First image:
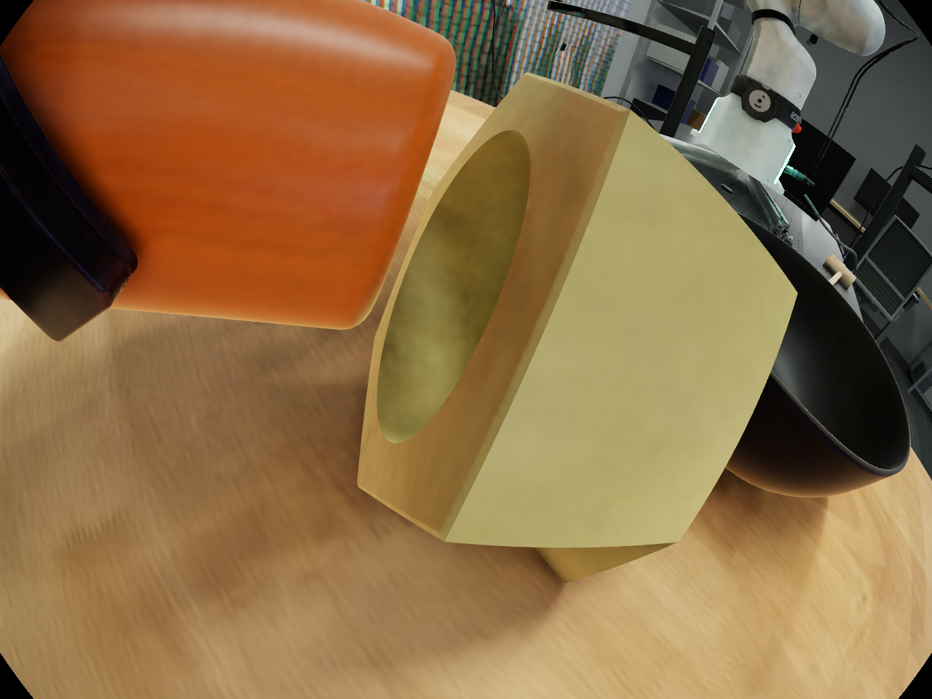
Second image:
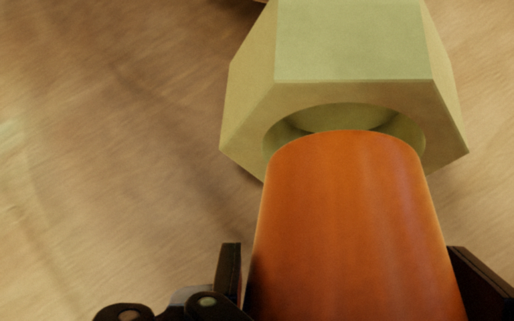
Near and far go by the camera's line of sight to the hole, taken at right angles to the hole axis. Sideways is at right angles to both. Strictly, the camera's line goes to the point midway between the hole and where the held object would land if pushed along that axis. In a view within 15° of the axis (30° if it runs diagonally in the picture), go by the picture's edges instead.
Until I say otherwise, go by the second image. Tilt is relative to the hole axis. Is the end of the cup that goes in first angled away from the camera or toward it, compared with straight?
toward

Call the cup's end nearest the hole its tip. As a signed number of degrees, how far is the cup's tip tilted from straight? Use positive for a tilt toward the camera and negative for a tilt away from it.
+5°

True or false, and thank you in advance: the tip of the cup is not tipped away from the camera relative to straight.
True

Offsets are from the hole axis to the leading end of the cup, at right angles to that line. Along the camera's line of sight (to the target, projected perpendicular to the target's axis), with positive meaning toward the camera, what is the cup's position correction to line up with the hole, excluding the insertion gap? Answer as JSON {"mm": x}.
{"mm": -16}
